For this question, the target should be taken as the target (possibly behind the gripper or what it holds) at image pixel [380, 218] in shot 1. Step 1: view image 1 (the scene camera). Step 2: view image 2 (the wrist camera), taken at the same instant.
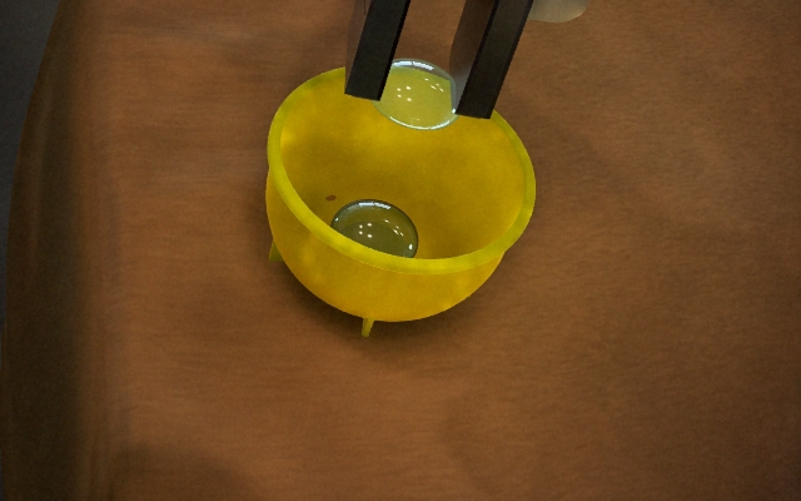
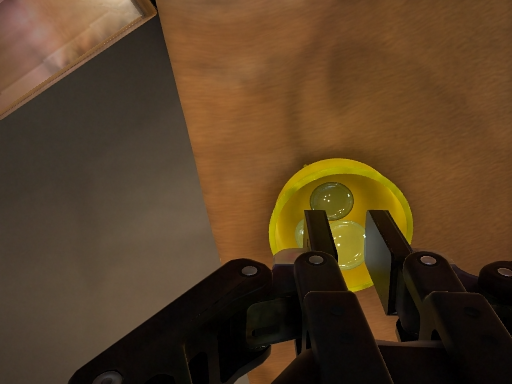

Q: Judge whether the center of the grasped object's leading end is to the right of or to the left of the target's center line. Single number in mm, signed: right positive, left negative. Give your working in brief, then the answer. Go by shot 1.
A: Leading end at x=412, y=104, target at x=380, y=218
Gap along the axis ≈ 35.3 mm
Pushed straight on, it lands at x=375, y=212
Its miss has a component of 6.9 px left
Scale that way ≈ 4.41 px/mm
Offset = 6.9 / 4.41 = 1.6 mm
Answer: -1.6
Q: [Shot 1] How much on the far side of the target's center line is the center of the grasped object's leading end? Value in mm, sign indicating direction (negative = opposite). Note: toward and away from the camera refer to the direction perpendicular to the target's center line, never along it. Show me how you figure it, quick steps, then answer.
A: Shot 1: leading end at x=412, y=104, target at x=380, y=218
Shot 2: leading end at x=342, y=242, target at x=333, y=207
Let g be the gap along the axis, d the offset away from shot 1's camera, and s the offset to the right in shot 1
s ≈ -1.6 mm
In shot 1 it looks 25.2 mm out along the axis: 0.68 g + 0.73 d = 25.2
In shot 2 it looks 14.0 mm out along the axis: 0.45 g - 0.77 d + 0.46 s = 14.0
Solving: g = 35.4 mm, d = 1.5 mm
Answer: +1.5
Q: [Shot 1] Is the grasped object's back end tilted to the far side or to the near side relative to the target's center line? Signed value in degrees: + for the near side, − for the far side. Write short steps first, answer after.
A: If it were straight, the grasped object would be seen about 47° from end-on
It's seen about 52° from end-on
Its back end leans 52 - 47 = 5° to the far side, so its leading end points to the near side
Answer: -5
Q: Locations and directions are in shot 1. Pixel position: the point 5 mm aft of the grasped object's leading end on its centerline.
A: x=418, y=86
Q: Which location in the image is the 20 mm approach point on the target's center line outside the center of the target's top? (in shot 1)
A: x=400, y=159
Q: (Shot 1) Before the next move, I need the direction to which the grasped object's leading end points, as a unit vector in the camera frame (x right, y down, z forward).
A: [-0.25, 0.70, 0.67]
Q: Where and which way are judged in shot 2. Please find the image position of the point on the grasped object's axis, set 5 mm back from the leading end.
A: x=344, y=248
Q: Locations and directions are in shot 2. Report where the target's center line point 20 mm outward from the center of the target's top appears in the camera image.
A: x=339, y=227
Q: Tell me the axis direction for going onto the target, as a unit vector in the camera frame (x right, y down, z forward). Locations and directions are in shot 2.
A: [0.02, -0.40, 0.92]
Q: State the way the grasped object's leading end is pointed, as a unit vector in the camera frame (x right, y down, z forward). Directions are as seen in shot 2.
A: [0.01, -0.31, 0.95]
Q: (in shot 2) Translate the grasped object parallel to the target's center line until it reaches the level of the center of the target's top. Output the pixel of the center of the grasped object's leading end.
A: x=330, y=203
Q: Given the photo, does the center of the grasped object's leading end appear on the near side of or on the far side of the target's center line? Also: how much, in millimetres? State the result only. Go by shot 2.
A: 2.0 mm to the near side
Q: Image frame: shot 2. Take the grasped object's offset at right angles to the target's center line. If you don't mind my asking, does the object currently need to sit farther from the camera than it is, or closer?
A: farther
